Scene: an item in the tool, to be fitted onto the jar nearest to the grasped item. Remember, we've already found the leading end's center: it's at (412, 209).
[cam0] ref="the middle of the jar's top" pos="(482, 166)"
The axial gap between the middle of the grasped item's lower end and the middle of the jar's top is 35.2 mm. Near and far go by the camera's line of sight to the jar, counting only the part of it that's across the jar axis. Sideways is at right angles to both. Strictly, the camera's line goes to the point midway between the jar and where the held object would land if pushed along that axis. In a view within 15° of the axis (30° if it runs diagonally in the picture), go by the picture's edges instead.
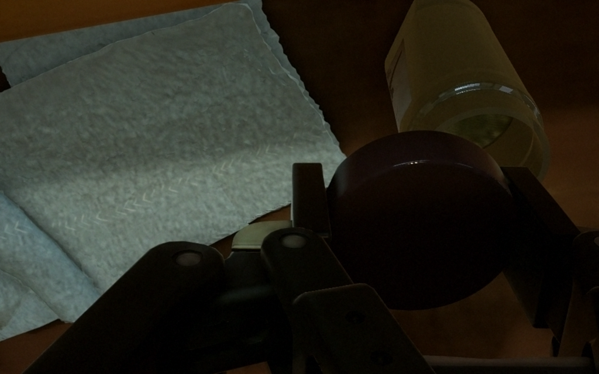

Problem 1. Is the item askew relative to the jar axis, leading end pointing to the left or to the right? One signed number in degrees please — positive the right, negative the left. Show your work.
Leading end at (412, 209)
10 mm back along its center line: (418, 237)
If it were straight, that would be at (417, 236)
The difference has a component of 0.5 px to the right
At about 4.51 px/mm, that's 0.5 / 4.51 = 0.1 mm
Its rear end leans asin(0.1 / 10) = 1° that way, so its leading end points to the left
Answer: -1
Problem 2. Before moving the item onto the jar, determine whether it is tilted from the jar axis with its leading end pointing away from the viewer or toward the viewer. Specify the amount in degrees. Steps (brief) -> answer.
If it were straight, the item would be seen about 38° from end-on
It's seen about 39° from end-on
Its rear end leans 39 - 38 = 1° away from the viewer, so its leading end points toward the viewer
Answer: 1° toward
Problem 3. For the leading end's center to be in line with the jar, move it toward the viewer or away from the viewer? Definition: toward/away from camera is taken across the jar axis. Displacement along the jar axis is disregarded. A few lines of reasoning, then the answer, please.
Leading end at (412, 209), jar at (482, 166)
Gap along the axis ≈ 35.2 mm
Pushed straight on, it lands at (396, 133)
Its miss has a component of 55.9 px toward the viewer
Scale that way ≈ 2.95 px/mm
Offset = 55.9 / 2.95 = 18.9 mm
Answer: away
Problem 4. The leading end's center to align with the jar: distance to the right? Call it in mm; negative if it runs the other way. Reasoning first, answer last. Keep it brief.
Leading end at (412, 209), jar at (482, 166)
Gap along the axis ≈ 35.2 mm
Pushed straight on, it lands at (396, 133)
Its miss has a component of 72.6 px to the left
Scale that way ≈ 3.63 px/mm
Offset = 72.6 / 3.63 = 20.0 mm
Answer: 20.0
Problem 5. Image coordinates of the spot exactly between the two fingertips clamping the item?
(406, 198)
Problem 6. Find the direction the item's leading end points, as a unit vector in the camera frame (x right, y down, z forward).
[-0.01, -0.59, 0.81]
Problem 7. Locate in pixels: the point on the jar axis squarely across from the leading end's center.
(512, 245)
